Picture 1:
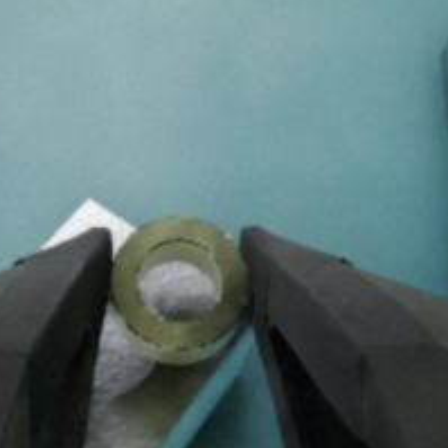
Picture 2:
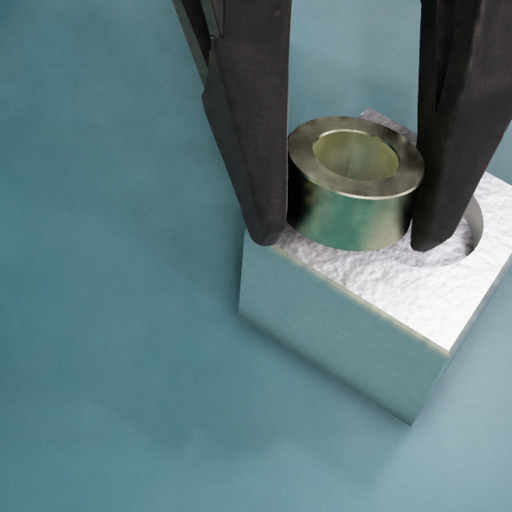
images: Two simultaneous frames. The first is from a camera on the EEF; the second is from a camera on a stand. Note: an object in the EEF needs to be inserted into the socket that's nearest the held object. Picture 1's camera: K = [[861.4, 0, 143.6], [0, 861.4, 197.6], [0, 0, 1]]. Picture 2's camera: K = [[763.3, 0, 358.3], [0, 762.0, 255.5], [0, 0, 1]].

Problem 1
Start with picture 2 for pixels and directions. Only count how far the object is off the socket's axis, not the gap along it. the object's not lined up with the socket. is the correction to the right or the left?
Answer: to the right
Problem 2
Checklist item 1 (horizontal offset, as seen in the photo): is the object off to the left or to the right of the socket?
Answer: Left
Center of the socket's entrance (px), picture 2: (417, 211)
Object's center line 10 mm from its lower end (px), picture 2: (354, 163)
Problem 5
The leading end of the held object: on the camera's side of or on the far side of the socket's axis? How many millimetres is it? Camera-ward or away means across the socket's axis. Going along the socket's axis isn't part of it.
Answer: 9.3 mm to the camera's side
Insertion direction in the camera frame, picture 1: [-0.07, 0.57, 0.82]
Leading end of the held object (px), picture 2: (344, 207)
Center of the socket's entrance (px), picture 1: (92, 332)
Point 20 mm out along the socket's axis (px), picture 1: (94, 281)
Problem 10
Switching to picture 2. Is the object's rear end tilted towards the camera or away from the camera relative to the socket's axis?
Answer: Away
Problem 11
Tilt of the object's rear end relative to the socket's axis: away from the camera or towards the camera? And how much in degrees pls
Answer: 12 degrees away
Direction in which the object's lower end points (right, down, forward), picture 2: [-0.19, 0.74, 0.64]
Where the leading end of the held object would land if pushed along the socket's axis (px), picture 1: (173, 313)
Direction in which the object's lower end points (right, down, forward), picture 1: [-0.02, 0.39, 0.92]
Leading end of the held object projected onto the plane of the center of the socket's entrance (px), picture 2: (339, 226)
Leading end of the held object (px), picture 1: (176, 299)
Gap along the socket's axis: 5.7 mm
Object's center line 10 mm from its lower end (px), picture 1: (179, 284)
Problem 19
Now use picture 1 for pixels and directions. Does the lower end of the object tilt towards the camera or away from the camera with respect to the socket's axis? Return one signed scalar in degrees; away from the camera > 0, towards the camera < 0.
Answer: 12
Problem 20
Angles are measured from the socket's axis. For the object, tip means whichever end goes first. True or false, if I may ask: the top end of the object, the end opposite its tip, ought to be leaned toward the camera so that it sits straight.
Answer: False
